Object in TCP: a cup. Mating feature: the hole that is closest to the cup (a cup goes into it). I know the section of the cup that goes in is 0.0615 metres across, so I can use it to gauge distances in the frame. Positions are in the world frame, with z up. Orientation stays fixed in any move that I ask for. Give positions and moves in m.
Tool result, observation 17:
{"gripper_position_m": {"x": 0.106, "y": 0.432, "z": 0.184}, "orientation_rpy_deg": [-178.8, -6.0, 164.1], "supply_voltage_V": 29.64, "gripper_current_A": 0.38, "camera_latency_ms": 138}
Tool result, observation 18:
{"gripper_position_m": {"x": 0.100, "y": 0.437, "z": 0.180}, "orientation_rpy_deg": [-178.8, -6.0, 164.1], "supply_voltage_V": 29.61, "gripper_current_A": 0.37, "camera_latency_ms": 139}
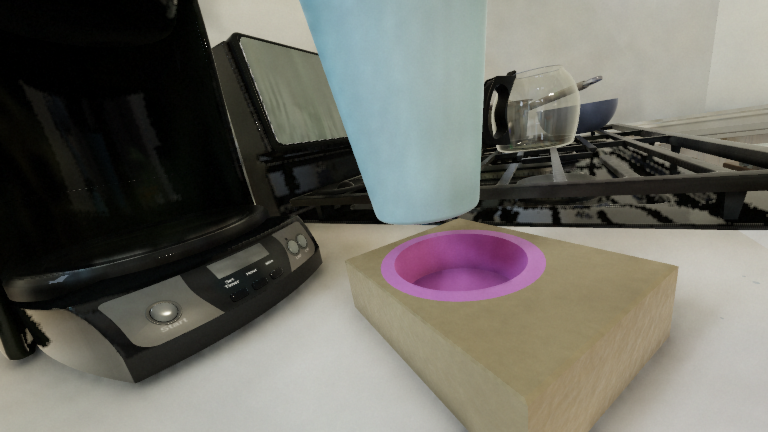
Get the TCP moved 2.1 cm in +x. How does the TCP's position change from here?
{"x": 0.021, "y": 0.000, "z": 0.000}
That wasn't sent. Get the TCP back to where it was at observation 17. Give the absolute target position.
{"x": 0.106, "y": 0.432, "z": 0.184}
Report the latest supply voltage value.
29.61 V
